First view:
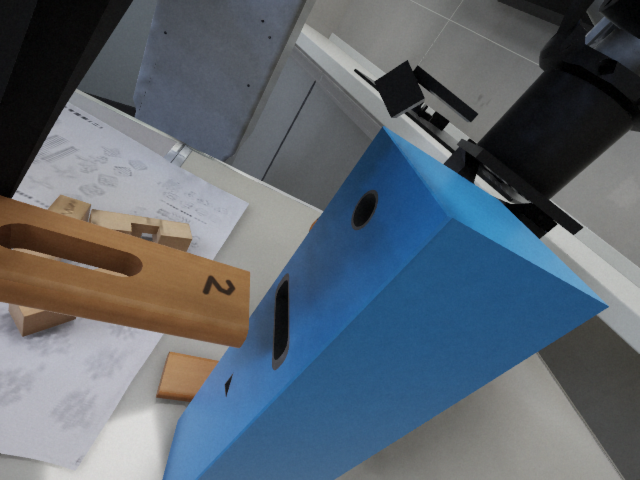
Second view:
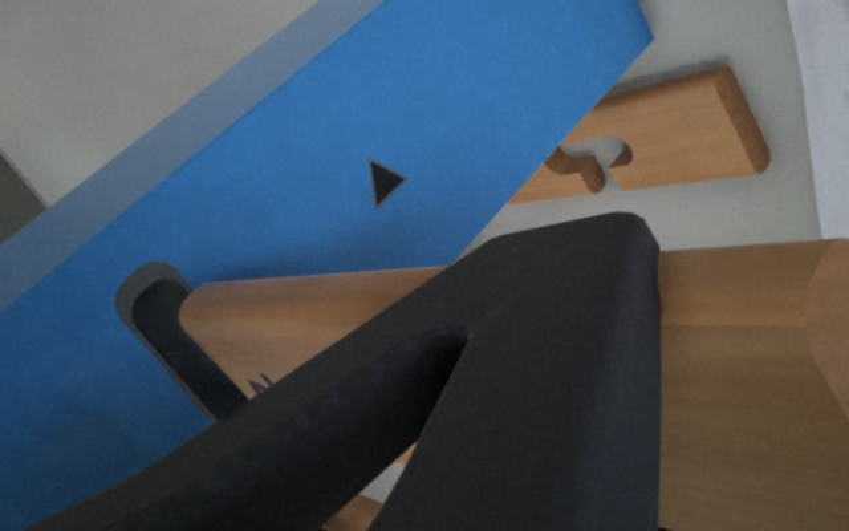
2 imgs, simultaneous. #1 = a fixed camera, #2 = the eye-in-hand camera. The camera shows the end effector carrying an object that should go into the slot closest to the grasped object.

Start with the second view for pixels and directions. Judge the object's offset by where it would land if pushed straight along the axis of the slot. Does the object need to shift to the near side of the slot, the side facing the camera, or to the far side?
near
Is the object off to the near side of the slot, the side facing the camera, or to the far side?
far
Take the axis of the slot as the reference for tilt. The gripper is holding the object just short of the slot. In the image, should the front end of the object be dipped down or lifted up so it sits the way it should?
up
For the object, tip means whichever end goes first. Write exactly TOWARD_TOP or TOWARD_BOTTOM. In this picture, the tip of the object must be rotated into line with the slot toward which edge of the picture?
TOWARD_TOP
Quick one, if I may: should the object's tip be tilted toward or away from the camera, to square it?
Toward
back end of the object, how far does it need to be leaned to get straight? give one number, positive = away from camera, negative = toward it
+3°
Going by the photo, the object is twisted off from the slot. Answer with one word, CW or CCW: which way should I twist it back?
CW
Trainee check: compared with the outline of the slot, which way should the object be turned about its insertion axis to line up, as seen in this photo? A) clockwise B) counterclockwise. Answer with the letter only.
A
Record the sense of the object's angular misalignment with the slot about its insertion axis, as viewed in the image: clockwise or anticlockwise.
anticlockwise
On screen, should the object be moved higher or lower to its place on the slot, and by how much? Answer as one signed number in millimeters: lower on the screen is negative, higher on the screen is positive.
-1 mm
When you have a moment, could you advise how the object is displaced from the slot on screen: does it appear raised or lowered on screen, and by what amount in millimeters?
Raised, 1 mm
